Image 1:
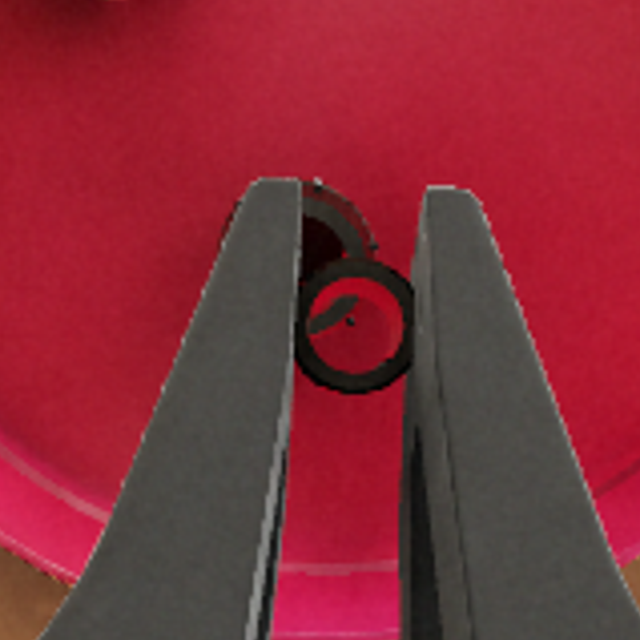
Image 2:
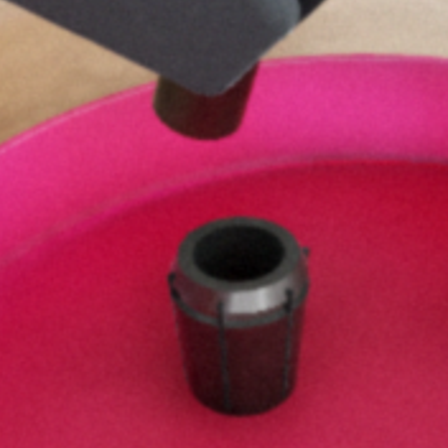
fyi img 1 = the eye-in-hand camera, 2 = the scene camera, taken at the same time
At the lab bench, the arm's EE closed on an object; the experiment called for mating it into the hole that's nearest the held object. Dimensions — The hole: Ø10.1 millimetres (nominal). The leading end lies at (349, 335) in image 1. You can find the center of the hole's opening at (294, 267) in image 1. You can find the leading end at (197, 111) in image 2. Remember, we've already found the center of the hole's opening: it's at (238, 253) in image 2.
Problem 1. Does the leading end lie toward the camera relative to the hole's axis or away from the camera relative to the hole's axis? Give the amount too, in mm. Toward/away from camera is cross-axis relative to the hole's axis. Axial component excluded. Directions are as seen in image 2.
toward, 3.7 mm
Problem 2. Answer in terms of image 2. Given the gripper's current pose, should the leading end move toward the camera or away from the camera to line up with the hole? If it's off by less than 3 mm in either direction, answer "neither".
away
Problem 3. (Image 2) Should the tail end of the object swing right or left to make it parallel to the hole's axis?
left
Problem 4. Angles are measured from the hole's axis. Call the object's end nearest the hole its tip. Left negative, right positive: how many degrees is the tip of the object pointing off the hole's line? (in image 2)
-14°
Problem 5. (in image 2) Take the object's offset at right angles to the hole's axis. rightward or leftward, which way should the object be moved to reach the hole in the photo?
rightward
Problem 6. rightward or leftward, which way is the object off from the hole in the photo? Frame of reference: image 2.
leftward
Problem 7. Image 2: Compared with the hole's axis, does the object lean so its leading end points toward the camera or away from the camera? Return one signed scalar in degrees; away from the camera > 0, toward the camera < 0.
10
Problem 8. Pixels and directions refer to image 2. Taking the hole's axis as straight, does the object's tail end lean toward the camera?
yes
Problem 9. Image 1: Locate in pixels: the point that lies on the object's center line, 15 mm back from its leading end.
(355, 325)
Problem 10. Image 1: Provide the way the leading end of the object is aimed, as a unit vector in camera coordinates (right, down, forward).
[-0.02, 0.28, 0.96]
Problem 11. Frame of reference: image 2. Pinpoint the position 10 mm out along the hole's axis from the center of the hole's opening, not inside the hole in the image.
(236, 177)
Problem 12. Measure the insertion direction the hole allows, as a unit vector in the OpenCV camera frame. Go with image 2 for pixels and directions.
[0.02, 0.90, 0.44]
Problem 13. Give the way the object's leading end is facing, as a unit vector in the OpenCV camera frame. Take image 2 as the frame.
[-0.23, 0.80, 0.55]
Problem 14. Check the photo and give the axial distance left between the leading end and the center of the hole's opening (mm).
20.9 mm
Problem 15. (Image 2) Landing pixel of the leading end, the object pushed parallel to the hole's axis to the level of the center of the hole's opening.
(204, 275)
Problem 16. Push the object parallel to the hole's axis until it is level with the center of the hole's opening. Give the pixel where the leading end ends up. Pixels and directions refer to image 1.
(348, 282)
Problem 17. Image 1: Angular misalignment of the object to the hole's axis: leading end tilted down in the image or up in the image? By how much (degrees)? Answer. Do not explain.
down, 17°
